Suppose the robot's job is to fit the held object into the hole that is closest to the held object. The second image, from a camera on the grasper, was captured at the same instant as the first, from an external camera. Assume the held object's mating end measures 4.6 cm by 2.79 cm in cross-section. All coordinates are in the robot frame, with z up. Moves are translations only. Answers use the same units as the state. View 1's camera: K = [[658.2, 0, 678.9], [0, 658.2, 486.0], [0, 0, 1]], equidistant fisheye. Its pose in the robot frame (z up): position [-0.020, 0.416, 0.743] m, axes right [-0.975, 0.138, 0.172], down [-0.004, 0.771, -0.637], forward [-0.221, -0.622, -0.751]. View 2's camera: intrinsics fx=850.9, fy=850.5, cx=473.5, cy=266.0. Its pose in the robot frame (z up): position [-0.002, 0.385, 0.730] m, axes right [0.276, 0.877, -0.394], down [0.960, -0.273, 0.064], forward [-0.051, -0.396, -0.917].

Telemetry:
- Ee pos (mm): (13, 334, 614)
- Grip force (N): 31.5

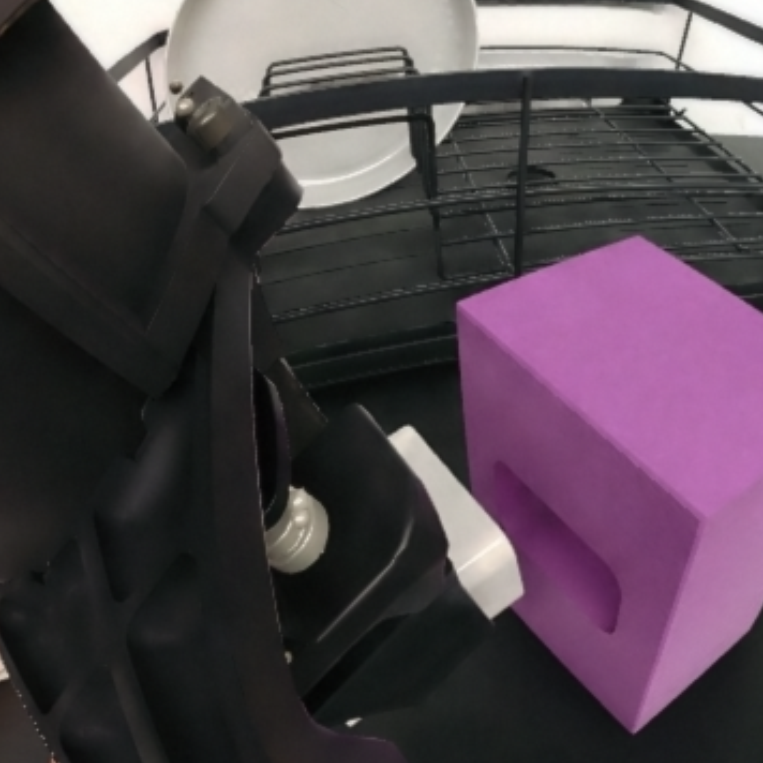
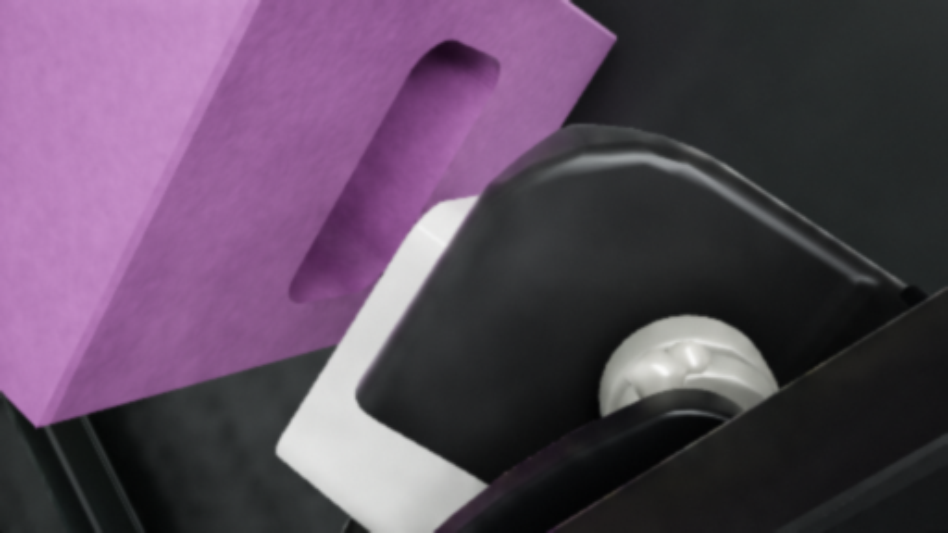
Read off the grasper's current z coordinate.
614 mm
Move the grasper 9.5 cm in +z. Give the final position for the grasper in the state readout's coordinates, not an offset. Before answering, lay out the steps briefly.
Now at (13, 334, 614)
Move by (0, 0, 95)
x: 13 + 0 = 13
y: 334 + 0 = 334
z: 614 + 95 = 709
Final answer: (13, 334, 709)
